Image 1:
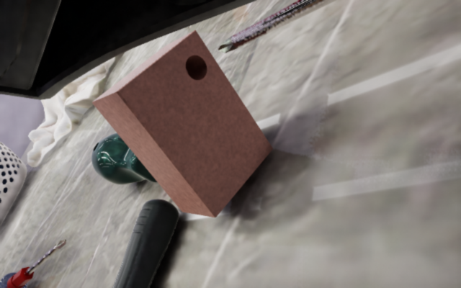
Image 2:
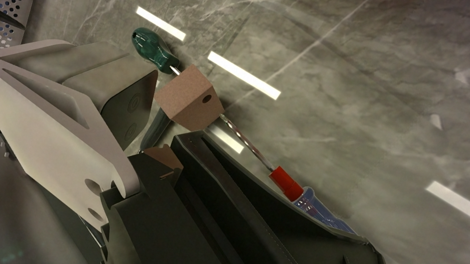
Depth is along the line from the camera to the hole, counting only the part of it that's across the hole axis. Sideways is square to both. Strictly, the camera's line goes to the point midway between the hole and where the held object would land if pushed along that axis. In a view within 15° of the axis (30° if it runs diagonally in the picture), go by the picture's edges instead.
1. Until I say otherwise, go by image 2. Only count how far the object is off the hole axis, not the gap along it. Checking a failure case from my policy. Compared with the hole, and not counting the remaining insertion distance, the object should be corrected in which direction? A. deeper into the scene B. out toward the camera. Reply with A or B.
A
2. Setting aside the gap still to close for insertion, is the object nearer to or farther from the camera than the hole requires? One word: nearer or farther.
nearer
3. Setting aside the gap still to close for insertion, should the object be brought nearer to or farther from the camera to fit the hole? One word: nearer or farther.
farther
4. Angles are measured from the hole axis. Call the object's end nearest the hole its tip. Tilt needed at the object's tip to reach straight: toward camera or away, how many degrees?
Toward, 2°
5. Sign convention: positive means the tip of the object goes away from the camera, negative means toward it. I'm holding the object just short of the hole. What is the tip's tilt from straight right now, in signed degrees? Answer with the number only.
2
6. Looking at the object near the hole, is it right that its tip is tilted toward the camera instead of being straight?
No
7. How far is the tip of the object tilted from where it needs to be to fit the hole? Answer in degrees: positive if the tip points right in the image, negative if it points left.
-2°
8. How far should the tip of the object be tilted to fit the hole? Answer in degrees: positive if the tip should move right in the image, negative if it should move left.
+2°
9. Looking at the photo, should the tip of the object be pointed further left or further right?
It should be pointed further right.
